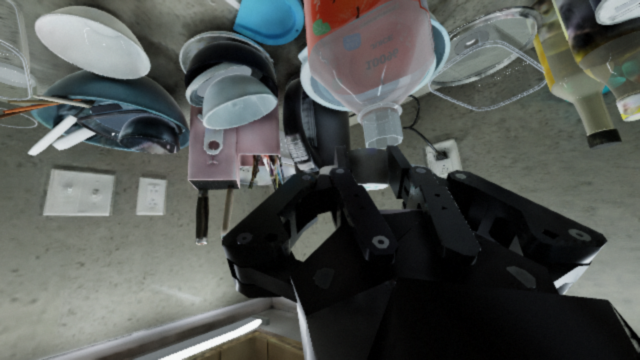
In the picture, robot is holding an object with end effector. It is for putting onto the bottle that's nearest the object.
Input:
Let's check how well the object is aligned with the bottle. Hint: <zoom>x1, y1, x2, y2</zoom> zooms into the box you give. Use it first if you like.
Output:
<zoom>290, 100, 410, 220</zoom>
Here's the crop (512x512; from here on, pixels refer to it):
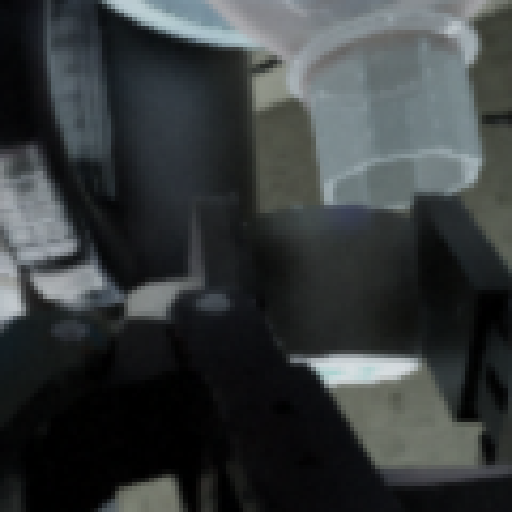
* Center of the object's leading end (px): (317,234)
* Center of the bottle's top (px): (400,183)
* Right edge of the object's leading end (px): (417,226)
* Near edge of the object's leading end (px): (308,203)
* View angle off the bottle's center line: 70 degrees
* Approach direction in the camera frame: [-0.07, -0.97, 0.23]

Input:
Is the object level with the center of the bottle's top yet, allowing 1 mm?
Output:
No
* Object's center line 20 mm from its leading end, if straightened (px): (331,349)
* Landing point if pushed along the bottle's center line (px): (312,195)

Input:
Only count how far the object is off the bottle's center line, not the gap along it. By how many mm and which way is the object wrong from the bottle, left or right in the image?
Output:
14.6 mm left

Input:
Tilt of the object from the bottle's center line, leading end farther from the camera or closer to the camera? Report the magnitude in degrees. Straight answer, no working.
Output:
Closer, 1 degree

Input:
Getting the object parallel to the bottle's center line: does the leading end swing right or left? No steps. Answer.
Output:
Left

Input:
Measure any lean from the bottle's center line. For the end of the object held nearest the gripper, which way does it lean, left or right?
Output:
left
